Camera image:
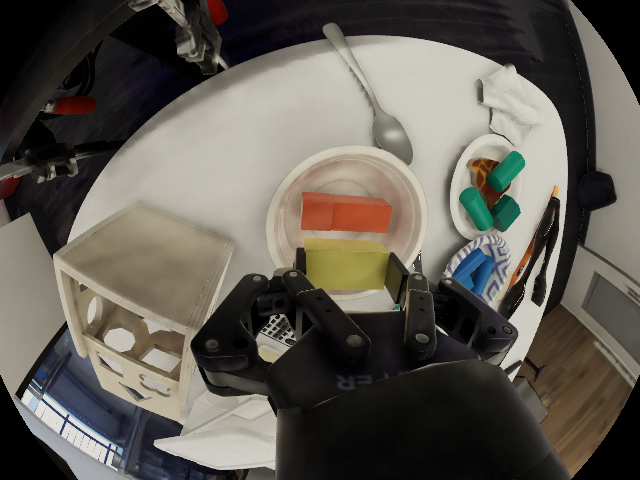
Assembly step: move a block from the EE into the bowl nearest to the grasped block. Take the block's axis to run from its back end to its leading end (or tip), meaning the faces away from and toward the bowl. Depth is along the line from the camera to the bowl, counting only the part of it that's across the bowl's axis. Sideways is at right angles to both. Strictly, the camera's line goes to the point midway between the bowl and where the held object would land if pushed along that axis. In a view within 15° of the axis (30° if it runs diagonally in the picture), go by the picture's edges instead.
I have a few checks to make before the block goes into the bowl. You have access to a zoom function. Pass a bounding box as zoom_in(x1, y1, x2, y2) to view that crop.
zoom_in(160, 90, 460, 390)
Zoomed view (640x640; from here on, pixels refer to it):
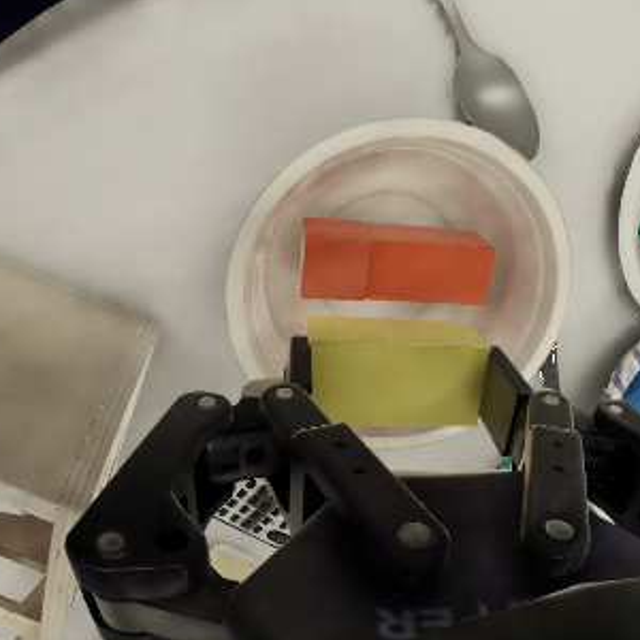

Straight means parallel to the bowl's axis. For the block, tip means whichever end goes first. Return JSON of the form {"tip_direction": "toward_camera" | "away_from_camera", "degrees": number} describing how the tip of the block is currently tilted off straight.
{"tip_direction": "away_from_camera", "degrees": 9}

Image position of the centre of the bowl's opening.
[411, 304]

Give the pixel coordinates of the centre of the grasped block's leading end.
[384, 355]

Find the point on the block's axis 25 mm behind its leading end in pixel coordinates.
[396, 381]

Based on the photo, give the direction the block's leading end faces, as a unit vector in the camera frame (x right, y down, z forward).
[-0.07, -0.27, 0.96]

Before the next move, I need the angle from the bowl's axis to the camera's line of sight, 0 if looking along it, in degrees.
27°

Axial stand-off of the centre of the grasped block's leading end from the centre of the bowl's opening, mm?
26.9 mm

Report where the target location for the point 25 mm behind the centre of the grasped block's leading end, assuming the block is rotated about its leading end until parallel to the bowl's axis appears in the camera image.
[399, 391]

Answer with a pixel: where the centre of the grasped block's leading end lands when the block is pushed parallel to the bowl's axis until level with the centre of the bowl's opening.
[372, 325]

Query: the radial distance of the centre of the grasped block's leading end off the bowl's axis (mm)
18.9 mm
